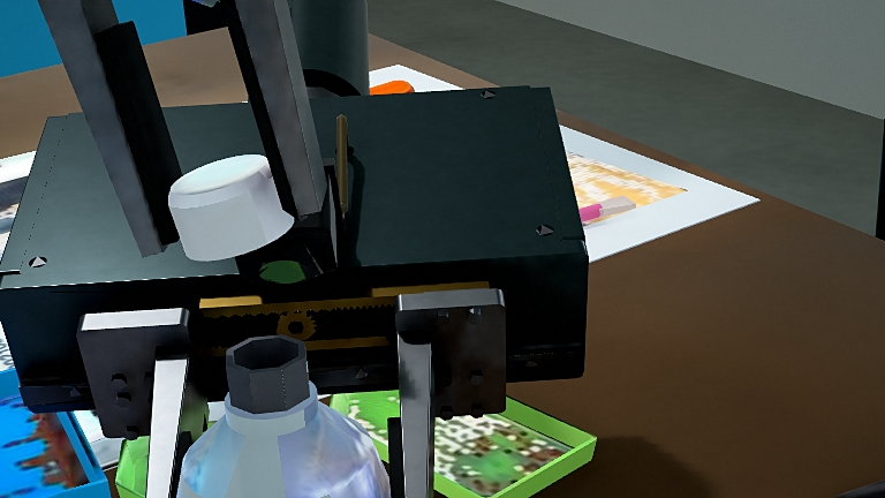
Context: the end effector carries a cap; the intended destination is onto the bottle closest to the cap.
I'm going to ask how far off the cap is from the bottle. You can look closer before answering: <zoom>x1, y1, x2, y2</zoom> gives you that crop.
<zoom>100, 100, 420, 420</zoom>
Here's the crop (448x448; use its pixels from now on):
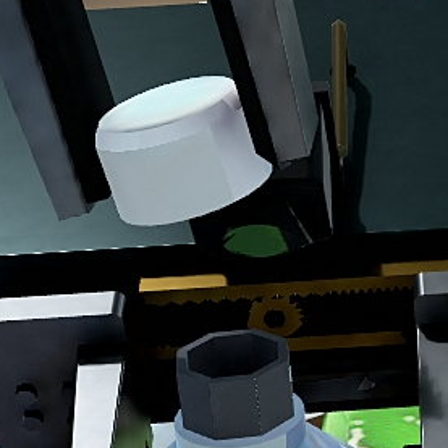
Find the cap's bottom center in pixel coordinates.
(196, 189)
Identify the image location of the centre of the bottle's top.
(232, 355)
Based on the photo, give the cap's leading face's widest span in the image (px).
160
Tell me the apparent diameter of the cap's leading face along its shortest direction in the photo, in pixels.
50
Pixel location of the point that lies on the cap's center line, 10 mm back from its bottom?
(173, 123)
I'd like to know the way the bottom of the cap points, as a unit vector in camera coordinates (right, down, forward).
[0.26, 0.89, 0.37]
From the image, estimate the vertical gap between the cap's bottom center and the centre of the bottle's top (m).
0.027
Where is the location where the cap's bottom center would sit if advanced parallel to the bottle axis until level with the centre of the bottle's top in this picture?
(217, 361)
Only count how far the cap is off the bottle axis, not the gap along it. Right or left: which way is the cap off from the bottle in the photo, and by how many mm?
Left, 2 mm
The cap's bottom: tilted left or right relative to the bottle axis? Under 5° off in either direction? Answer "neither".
right
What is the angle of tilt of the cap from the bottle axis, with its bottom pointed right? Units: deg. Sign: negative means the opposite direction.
11
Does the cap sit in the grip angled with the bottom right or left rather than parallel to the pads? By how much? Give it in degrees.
0°
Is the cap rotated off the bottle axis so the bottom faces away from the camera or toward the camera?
toward
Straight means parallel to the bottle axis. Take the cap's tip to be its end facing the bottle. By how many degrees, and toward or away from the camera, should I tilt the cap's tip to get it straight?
3 degrees, away from the camera.
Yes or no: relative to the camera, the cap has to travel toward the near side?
No
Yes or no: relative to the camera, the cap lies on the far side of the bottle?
No
